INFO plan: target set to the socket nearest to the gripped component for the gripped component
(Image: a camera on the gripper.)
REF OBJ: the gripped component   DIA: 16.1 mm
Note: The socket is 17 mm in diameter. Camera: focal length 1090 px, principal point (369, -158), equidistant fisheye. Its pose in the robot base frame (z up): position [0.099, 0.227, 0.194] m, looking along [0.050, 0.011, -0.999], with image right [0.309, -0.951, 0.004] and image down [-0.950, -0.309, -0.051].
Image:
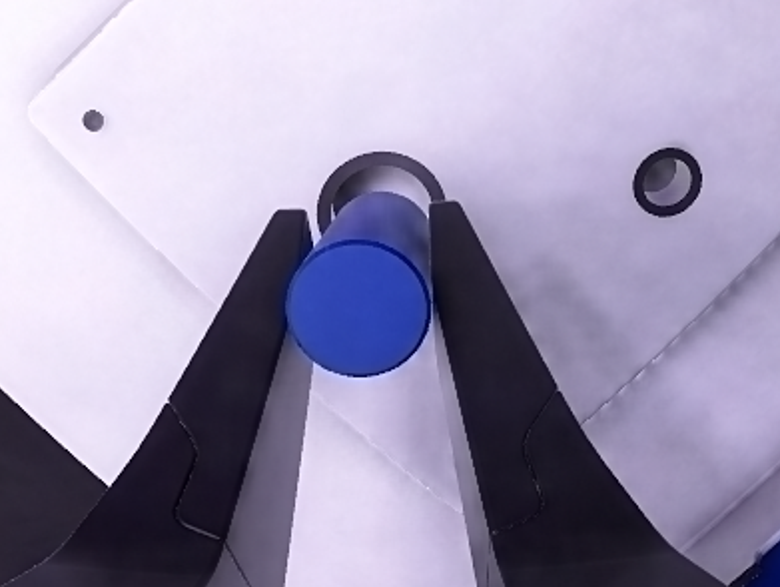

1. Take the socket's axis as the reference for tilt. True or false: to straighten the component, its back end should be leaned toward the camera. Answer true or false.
false
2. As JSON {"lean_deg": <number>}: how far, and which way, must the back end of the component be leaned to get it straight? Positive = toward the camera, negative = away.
{"lean_deg": -9}
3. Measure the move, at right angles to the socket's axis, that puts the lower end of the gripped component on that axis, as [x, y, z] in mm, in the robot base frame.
[0.0, -0.3, 0.0]
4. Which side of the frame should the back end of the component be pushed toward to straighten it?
Right
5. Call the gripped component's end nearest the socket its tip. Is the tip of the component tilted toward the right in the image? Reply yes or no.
yes
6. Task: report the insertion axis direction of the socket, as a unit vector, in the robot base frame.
[0.00, 0.00, -1.00]
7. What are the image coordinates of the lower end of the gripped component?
(381, 241)
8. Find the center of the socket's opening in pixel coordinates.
(381, 213)
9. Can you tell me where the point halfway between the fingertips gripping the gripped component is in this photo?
(357, 227)
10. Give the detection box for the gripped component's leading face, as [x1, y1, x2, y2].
[329, 191, 434, 291]
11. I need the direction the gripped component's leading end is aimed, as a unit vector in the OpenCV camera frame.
[0.06, 0.21, 0.98]
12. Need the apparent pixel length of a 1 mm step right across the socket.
6.0
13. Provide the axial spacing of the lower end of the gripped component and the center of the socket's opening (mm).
15.5 mm
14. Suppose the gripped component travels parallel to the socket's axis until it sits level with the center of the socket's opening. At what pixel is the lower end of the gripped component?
(380, 213)
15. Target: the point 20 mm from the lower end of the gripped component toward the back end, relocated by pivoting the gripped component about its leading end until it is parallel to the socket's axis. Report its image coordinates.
(384, 286)
